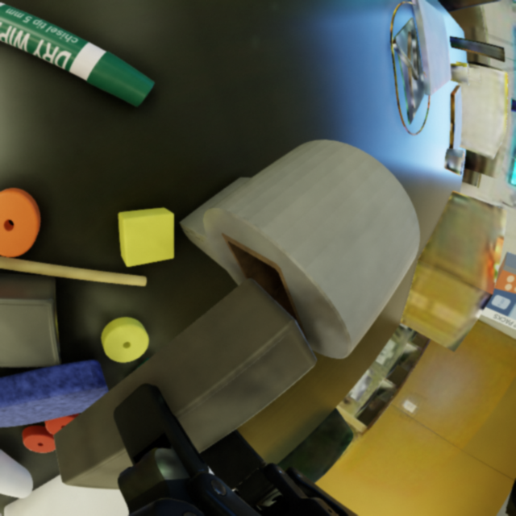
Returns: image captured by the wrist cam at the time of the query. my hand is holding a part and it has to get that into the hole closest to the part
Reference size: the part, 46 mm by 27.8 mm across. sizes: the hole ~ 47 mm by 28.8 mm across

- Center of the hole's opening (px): (268, 292)
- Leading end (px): (288, 323)
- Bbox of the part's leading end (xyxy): [249, 274, 319, 362]
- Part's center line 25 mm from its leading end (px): (241, 363)
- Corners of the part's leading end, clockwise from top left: (249, 274), (296, 319), (319, 362), (283, 326)
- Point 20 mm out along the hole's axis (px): (233, 325)
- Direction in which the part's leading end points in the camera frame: [0.76, -0.62, 0.18]
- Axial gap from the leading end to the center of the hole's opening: 4 mm
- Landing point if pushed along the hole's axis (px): (294, 317)
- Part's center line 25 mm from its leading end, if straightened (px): (244, 367)
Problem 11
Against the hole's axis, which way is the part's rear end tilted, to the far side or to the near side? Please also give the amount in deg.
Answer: 6.9 degrees to the far side
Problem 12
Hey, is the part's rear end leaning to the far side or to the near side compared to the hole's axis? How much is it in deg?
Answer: 6.9 degrees to the far side
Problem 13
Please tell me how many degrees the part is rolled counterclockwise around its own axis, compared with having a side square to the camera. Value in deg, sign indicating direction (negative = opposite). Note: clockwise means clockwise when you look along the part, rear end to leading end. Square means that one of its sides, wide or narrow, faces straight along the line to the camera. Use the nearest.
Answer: 29.7
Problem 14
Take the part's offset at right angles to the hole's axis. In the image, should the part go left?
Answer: Yes
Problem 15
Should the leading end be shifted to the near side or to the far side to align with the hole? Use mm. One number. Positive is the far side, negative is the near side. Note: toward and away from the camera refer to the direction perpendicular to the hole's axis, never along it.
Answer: 0
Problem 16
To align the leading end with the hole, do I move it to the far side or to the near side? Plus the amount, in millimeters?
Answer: 0 mm
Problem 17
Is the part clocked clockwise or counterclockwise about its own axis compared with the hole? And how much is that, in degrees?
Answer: 0.2 degrees clockwise
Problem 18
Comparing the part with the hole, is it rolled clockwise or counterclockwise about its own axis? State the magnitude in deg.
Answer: 0.2 degrees clockwise
